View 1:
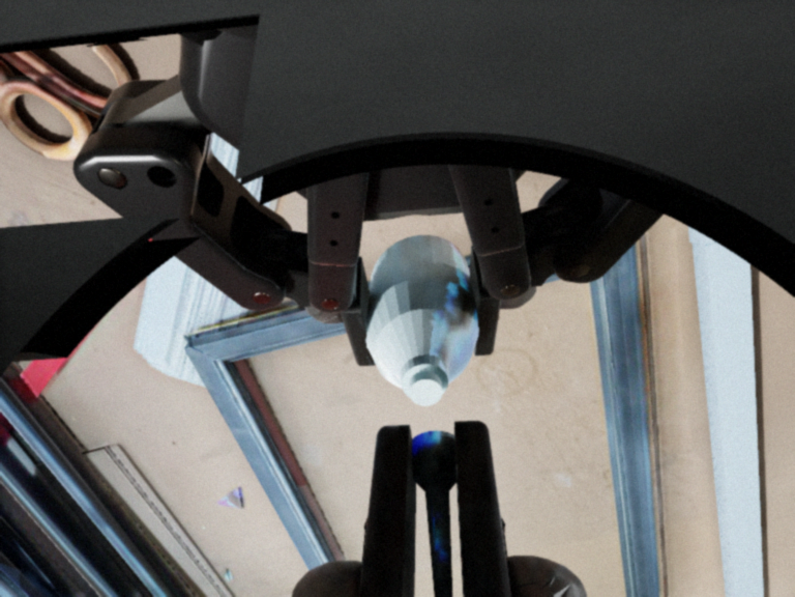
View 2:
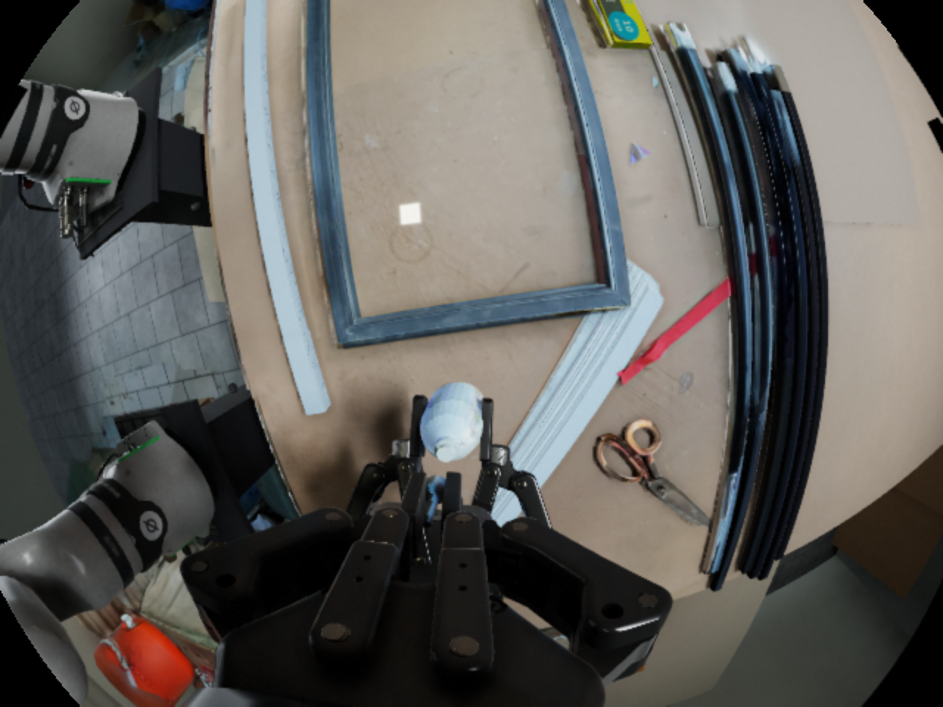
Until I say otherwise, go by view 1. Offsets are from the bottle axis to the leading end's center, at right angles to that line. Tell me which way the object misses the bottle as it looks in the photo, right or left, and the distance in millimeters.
Right, 1 millimeter
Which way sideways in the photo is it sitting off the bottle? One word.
right
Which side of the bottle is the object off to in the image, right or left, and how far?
Right, 1 mm
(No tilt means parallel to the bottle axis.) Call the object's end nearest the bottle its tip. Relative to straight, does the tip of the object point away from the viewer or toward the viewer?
toward
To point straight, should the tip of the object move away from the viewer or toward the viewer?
away
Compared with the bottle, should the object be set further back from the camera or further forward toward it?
Further back
